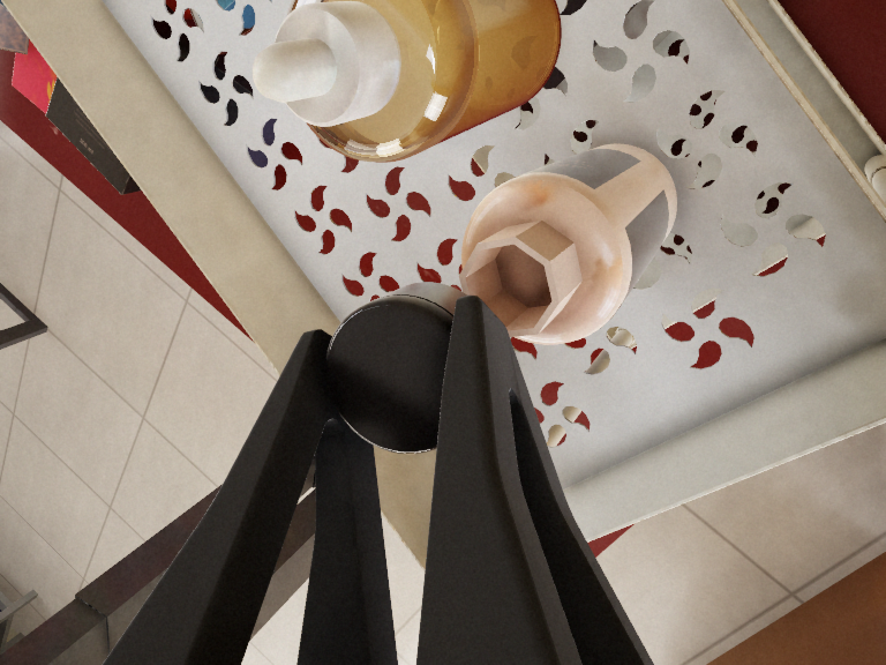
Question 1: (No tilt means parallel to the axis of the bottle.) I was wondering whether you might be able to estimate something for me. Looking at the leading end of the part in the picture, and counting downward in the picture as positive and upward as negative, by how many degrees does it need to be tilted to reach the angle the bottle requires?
-8°
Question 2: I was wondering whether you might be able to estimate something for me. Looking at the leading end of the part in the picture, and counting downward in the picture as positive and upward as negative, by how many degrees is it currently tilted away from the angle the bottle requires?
+8°
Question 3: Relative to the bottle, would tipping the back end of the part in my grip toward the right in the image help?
No
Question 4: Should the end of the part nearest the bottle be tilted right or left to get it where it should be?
right
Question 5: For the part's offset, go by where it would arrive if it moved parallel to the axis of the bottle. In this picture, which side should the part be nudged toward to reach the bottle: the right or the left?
It should be nudged toward the right.
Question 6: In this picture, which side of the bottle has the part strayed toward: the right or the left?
It has strayed toward the left.
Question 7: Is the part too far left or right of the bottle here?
left
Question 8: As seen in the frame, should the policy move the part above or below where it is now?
Above
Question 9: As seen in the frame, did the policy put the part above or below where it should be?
Below
